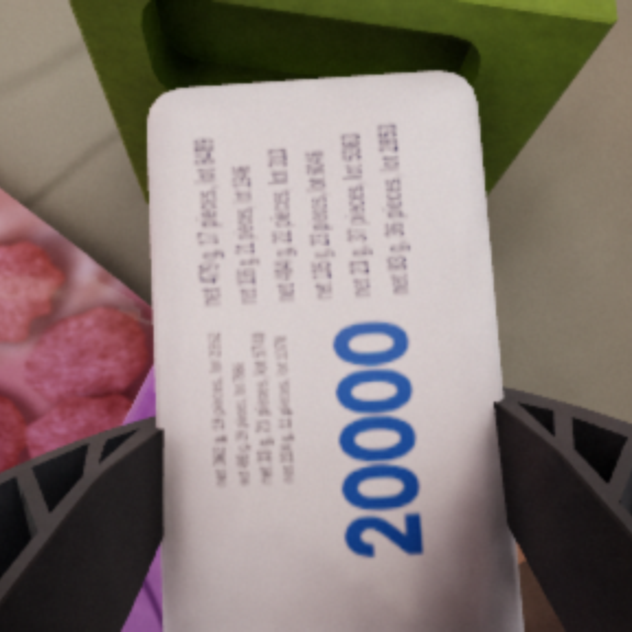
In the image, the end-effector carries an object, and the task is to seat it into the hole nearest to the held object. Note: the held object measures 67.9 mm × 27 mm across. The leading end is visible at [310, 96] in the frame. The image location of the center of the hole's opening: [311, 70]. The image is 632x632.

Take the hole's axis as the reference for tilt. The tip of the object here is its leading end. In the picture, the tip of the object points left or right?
left
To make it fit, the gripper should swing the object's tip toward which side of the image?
Right
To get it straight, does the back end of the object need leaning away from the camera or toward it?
Toward the camera
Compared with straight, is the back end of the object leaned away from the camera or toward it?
Away from the camera
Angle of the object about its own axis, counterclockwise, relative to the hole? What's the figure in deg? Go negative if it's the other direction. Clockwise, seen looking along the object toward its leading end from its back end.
7
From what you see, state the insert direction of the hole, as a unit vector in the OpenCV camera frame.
[0.08, -0.94, 0.32]
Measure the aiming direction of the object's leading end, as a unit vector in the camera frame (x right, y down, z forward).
[-0.06, -0.99, 0.09]
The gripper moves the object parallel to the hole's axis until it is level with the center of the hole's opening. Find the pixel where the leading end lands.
[312, 76]
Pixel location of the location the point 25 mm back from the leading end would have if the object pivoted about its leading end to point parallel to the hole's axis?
[300, 198]
